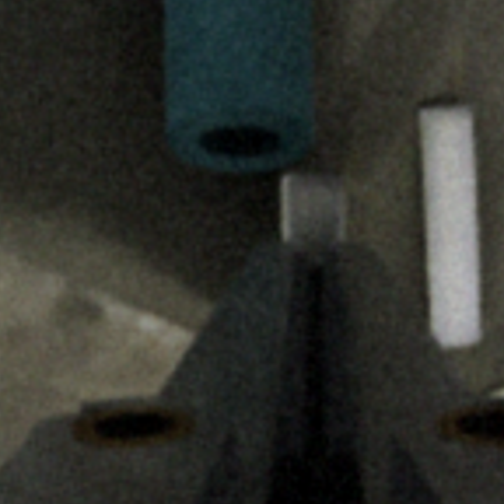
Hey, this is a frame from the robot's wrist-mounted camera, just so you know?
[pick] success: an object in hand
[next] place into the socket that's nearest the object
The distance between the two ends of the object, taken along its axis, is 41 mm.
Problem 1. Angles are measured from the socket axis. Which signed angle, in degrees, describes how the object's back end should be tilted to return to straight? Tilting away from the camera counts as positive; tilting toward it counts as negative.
-20°
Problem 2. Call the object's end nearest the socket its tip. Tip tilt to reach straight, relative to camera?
20° away from the camera.
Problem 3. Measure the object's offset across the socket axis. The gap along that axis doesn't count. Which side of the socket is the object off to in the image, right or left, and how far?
Right, 9 mm
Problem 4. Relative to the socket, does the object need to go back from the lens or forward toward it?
Forward toward the lens, 2 mm.
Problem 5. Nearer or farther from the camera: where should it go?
nearer
